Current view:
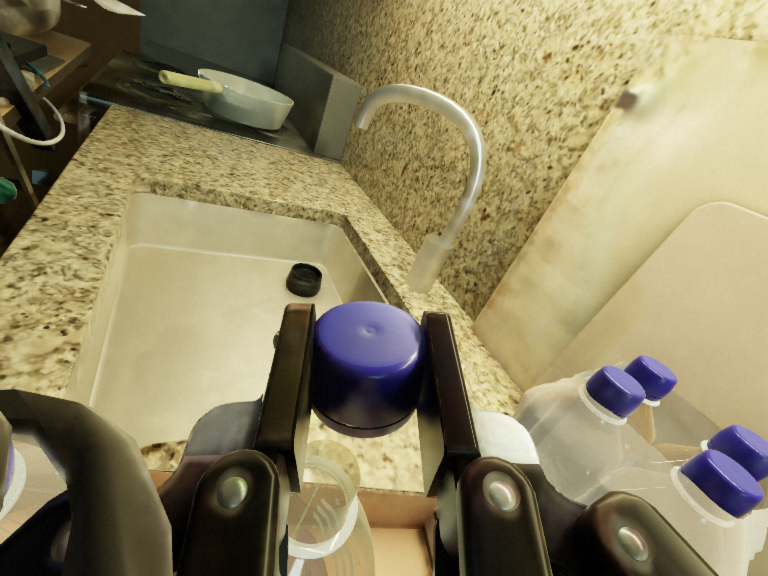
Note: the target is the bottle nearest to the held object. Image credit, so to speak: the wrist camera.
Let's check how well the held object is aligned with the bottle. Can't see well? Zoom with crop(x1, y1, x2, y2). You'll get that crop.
crop(220, 280, 490, 550)
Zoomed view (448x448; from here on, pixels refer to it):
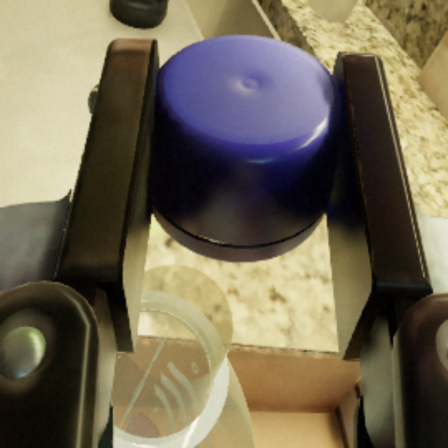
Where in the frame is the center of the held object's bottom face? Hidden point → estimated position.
[238, 186]
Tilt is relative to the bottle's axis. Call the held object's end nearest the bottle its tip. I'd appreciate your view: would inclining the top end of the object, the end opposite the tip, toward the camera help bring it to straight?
No
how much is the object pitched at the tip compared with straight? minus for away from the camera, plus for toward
-5°
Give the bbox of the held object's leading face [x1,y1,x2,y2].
[146, 124, 326, 266]
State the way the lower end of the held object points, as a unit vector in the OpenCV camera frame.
[-0.11, 0.84, 0.53]
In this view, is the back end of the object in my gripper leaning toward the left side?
Yes
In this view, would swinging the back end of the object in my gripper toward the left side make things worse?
Yes
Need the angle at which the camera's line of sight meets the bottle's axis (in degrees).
33°
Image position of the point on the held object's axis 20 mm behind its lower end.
[248, 92]
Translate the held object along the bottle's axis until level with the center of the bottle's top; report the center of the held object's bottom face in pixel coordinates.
[177, 310]
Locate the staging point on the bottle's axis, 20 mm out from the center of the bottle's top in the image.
[208, 254]
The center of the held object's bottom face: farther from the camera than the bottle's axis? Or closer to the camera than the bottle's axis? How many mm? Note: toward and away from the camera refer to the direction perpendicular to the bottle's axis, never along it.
farther, 1.4 mm
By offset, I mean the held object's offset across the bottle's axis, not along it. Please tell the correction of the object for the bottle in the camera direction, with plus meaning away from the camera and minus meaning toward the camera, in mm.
-1.4 mm
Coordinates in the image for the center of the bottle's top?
[176, 317]
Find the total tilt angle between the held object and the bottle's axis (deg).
14°
